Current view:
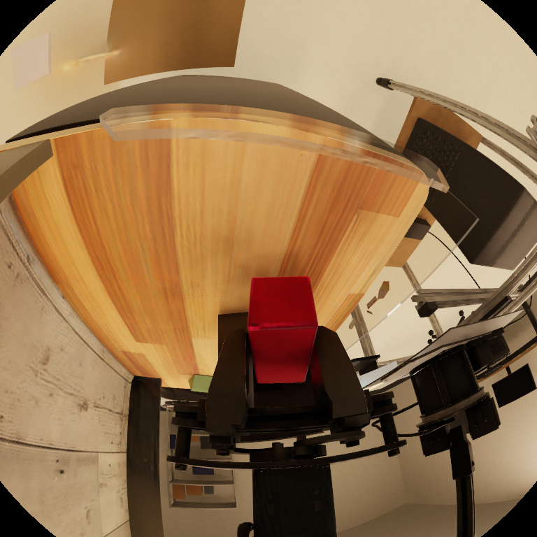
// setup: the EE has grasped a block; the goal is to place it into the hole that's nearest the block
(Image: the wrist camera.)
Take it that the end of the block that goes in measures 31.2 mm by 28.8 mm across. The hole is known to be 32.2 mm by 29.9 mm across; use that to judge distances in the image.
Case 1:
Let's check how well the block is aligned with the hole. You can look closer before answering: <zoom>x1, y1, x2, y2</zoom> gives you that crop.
<zoom>220, 260, 360, 400</zoom>
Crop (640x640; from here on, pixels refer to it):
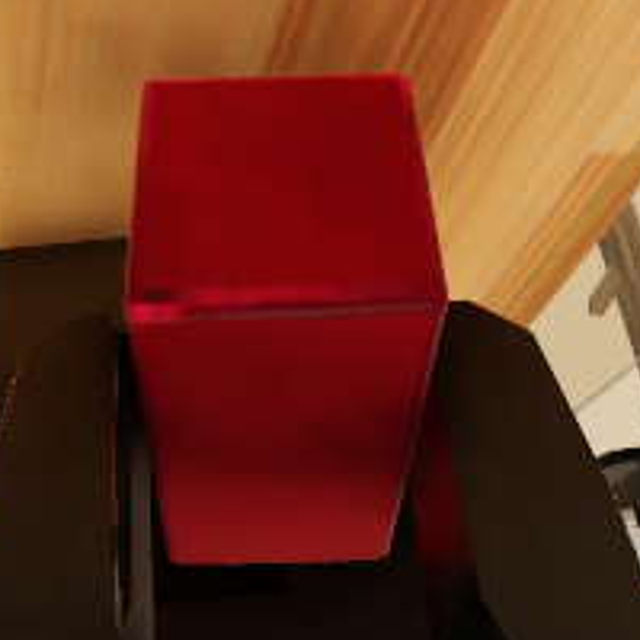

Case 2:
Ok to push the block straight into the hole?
Not yet. Tilt the block's tail end 8° nearer to the camera, pivoting on its leading end. Roll it 6° anticlockwise, as seen from its tail end. Move the block 15 mm to the left and 1 mm nearer to the camera. Then guide it straight in.

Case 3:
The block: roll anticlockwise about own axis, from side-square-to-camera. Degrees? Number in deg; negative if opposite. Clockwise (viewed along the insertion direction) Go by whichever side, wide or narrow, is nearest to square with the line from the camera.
3

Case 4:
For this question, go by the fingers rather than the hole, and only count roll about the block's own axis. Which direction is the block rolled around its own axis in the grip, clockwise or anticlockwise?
clockwise

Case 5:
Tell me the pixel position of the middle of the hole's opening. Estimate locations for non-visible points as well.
[173, 494]

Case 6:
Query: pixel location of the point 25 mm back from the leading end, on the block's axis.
[277, 372]

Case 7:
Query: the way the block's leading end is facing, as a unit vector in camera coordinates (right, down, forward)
[0.03, 0.76, 0.65]

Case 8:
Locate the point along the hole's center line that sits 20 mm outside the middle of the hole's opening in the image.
[161, 449]

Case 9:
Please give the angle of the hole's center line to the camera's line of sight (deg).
18°

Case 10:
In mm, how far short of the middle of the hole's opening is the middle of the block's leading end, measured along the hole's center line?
5 mm

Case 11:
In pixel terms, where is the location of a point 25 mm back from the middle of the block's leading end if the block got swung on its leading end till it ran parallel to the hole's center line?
[277, 399]

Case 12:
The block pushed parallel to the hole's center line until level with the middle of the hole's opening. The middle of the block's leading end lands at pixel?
[275, 476]

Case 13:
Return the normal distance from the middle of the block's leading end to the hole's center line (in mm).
15 mm
